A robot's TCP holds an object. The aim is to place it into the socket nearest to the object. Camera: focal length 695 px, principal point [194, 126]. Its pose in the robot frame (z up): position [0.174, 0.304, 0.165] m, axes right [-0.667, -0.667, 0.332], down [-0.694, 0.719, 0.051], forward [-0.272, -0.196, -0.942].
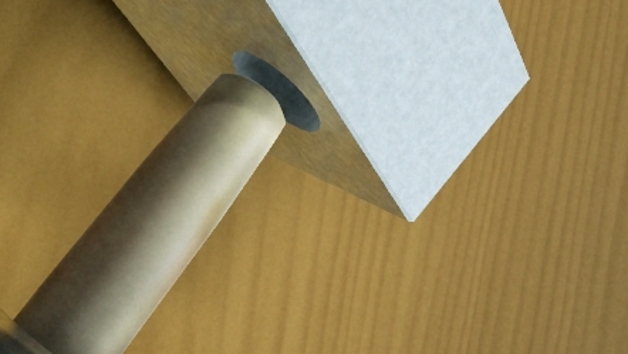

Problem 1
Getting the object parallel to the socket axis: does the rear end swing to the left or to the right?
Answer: left

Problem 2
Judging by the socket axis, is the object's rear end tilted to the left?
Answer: no

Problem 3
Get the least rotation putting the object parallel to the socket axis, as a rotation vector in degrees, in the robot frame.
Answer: [-2, 0, -4]

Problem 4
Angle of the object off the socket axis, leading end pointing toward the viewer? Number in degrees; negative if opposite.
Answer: -1

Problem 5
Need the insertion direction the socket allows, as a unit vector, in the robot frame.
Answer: [0.00, -1.00, 0.00]

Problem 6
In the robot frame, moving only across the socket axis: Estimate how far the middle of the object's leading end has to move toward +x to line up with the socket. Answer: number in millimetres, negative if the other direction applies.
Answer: -2.0

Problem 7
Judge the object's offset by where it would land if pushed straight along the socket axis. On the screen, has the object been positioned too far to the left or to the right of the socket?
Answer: It has been positioned too far to the left.

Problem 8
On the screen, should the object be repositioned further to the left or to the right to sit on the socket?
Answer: It should be repositioned further to the right.

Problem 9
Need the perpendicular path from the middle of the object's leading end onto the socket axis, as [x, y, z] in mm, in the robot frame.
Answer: [-2.0, 0.0, 0.6]

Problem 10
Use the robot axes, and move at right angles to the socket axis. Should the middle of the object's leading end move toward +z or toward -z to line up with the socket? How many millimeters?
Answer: 0.6 mm +z

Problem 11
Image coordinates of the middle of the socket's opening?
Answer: [275, 92]

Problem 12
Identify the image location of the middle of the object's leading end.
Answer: [258, 91]

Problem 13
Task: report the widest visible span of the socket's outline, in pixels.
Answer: 114

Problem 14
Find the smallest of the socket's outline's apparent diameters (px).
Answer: 35

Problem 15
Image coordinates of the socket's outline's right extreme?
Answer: [317, 130]

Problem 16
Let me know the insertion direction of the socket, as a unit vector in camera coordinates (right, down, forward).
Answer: [0.67, -0.72, 0.20]

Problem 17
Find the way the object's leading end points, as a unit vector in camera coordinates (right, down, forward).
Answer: [0.61, -0.76, 0.21]

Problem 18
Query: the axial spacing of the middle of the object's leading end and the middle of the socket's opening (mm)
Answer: 1.9

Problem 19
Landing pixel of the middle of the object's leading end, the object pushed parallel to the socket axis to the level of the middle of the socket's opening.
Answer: [265, 83]

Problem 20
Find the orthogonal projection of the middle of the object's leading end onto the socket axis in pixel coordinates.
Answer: [267, 100]
